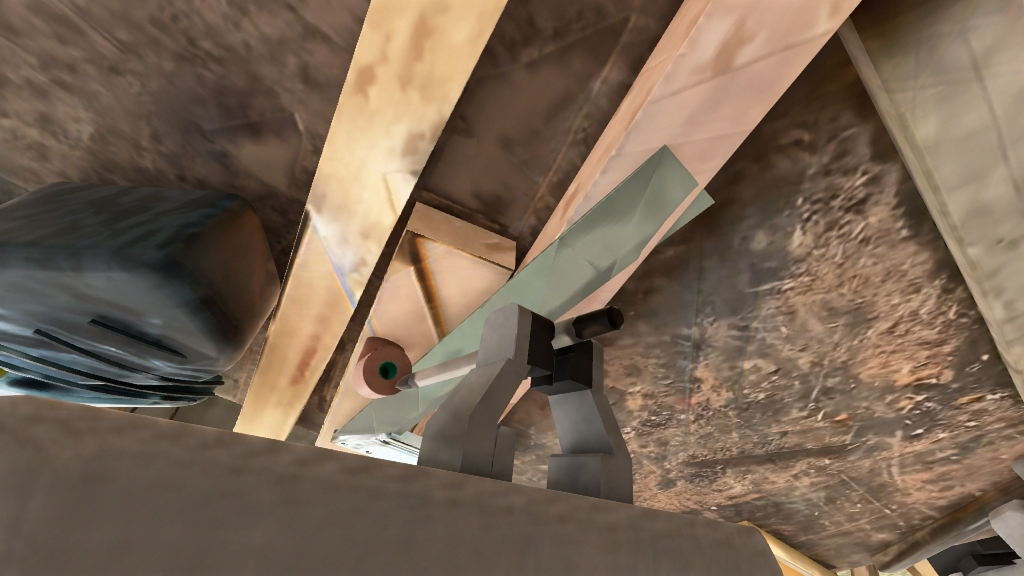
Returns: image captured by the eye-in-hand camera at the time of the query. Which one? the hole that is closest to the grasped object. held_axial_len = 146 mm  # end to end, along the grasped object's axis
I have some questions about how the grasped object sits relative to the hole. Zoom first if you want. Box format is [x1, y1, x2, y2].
[340, 330, 440, 430]
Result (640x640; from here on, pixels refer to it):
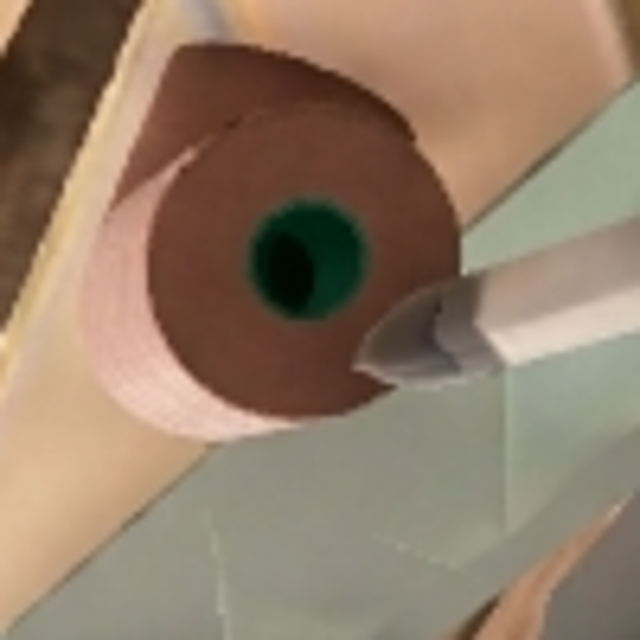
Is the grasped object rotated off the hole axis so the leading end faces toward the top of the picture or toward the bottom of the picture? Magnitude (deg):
Down, 3°
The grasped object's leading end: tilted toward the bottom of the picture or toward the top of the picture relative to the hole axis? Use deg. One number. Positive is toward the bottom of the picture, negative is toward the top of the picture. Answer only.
3
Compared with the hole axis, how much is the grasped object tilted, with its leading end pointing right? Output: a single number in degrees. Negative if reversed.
-8
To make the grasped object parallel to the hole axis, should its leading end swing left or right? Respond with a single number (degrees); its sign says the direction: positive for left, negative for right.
-8
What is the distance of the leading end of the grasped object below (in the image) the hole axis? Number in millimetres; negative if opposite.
8.5
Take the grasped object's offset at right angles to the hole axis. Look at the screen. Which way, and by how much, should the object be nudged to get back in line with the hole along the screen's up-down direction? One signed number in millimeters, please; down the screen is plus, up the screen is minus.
-8.5 mm
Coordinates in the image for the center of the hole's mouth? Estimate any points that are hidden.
[308, 259]
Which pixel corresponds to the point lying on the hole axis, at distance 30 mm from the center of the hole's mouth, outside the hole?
[402, 217]
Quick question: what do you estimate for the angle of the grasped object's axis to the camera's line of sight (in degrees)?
23°
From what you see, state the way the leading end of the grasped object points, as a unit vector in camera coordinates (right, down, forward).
[-0.62, 0.31, 0.72]
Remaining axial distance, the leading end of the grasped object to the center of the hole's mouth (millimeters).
Unclear from nearly end-on: about 0 to 9 mm. A side view would help.
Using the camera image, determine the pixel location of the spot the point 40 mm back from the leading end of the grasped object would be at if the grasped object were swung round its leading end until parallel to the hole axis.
[494, 323]
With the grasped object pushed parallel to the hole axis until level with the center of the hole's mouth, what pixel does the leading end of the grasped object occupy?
[346, 364]
